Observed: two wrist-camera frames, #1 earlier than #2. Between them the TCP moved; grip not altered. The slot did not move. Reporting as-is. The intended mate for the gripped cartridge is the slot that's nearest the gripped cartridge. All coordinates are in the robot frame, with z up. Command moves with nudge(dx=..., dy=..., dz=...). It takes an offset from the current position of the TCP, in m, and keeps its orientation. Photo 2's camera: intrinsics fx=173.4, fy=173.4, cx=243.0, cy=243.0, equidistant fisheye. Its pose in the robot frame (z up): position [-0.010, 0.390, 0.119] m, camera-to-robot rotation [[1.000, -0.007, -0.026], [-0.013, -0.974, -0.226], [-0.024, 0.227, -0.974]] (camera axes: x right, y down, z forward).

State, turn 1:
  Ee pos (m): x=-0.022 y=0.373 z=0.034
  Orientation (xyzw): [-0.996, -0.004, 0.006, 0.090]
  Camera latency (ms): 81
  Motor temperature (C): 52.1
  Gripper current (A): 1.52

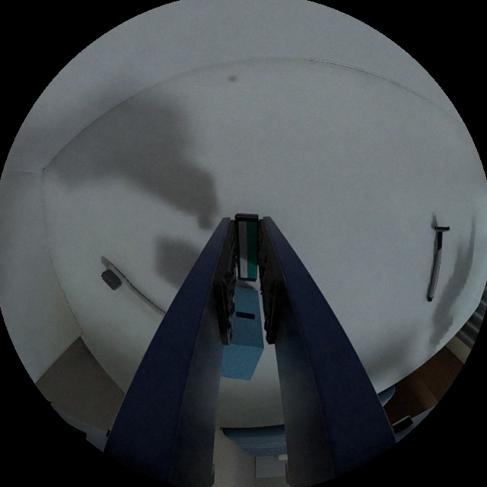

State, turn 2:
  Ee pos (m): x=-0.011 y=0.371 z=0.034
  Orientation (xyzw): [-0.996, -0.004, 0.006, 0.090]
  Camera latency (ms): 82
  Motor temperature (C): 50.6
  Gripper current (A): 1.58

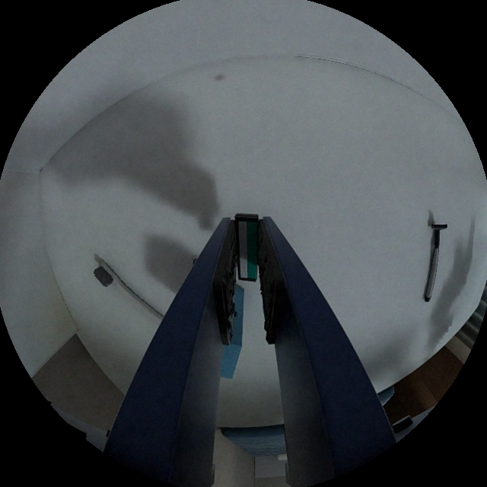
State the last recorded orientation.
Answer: [-0.996, -0.004, 0.006, 0.090]

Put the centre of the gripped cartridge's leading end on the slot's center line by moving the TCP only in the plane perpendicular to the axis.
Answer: nudge(dx=-0.008, dy=0.002, dz=0.002)

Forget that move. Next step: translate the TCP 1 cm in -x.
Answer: nudge(dx=-0.010, dy=0.000, dz=0.000)
